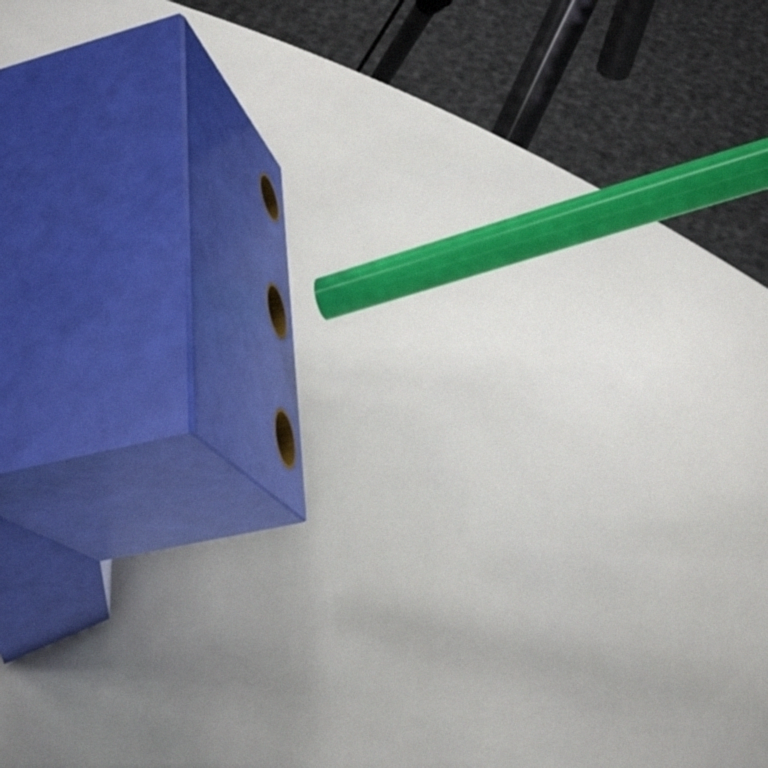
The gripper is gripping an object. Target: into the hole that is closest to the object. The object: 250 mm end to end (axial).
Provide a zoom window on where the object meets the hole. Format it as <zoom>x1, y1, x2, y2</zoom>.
<zoom>240, 220, 460, 440</zoom>
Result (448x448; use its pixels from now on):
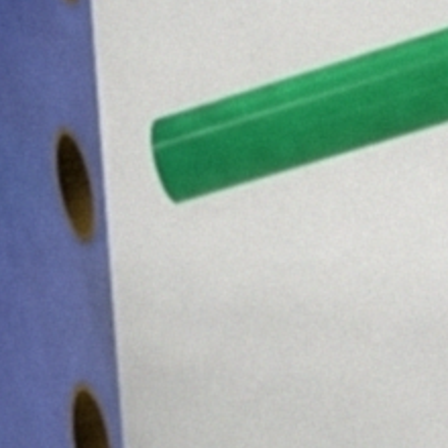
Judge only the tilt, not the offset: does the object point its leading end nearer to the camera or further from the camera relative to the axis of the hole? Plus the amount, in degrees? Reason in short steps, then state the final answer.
If it were straight, the object would be seen about 76° from end-on
It's seen about 72° from end-on
Its tail end leans 76 - 72 = 4° nearer to the camera, so its leading end points further from the camera
=> 4° further
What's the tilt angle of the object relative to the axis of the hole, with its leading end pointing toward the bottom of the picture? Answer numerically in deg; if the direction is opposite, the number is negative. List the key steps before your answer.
Leading end at (168, 161)
20 mm back along its center line: (365, 103)
If it were straight, that would be at (371, 112)
The difference has a component of 10.6 px toward the top of the picture
At about 10.86 px/mm, that's 10.6 / 10.86 = 1.0 mm
Its tail end leans asin(1.0 / 20) = 3° that way, so its leading end points toward the bottom of the picture
=> +3
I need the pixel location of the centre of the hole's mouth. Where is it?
(75, 185)
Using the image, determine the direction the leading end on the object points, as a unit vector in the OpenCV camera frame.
[-0.93, 0.24, 0.28]
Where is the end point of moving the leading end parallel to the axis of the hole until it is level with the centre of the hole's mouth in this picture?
(74, 183)
